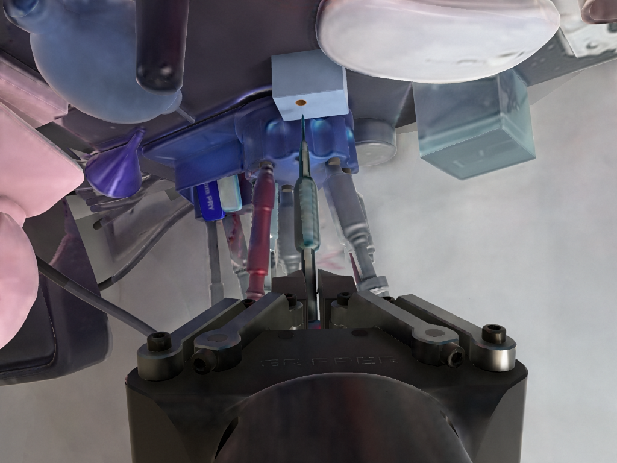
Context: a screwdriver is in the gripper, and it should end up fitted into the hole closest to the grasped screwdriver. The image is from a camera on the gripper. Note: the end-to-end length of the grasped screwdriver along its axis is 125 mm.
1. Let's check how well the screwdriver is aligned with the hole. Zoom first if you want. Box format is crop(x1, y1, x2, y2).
crop(250, 80, 350, 180)
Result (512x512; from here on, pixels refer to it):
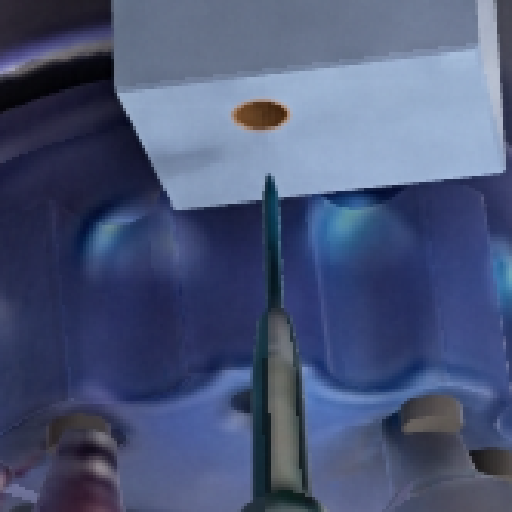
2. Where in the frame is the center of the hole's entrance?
x=261, y=115
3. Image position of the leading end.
x=269, y=175
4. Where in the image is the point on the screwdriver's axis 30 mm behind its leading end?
x=280, y=413
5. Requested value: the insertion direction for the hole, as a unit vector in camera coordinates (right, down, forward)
[-0.04, -0.97, 0.24]
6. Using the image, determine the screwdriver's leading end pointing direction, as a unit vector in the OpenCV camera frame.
[-0.04, -0.88, 0.48]
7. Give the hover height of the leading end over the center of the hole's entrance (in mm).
4.8 mm
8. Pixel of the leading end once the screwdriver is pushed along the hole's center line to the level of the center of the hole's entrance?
x=267, y=132
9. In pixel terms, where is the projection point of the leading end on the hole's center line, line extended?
x=262, y=158
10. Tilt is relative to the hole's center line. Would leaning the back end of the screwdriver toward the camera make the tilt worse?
Yes
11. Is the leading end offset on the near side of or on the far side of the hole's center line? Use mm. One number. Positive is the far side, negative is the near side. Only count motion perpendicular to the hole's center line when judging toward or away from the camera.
3.8
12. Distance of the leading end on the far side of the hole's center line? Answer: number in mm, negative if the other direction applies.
3.8
